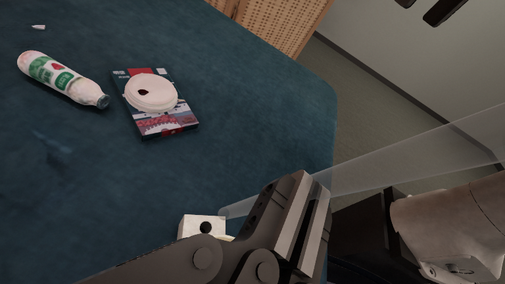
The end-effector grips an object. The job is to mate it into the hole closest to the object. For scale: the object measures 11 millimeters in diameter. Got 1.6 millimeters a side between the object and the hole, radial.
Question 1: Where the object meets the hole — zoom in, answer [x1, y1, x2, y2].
[170, 160, 270, 260]
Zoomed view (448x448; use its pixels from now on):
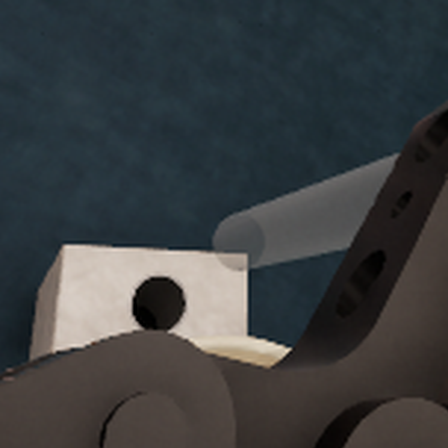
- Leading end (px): [239, 242]
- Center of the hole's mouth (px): [158, 304]
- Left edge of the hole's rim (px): [131, 301]
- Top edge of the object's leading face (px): [243, 214]
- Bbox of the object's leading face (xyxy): [213, 213, 264, 270]
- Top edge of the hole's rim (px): [162, 276]
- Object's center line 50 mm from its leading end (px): [338, 213]
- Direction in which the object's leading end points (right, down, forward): [-0.44, 0.38, 0.81]
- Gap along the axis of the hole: 71.3 mm
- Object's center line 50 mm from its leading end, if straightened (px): [331, 152]
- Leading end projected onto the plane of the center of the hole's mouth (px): [155, 323]
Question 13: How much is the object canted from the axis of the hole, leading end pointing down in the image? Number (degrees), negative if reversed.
-11
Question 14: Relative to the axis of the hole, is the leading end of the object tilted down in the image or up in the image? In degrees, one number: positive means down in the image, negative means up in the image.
-11
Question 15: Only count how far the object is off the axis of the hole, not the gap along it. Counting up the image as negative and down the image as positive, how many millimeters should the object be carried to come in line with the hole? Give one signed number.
-4.8 mm
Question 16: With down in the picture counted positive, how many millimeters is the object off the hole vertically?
4.8 mm
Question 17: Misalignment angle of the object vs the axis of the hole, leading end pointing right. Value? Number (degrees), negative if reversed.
-2
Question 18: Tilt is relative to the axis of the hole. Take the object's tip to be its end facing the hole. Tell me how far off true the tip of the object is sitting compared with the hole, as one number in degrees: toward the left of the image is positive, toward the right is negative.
2°
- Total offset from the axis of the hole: 4.8 mm
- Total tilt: 11°
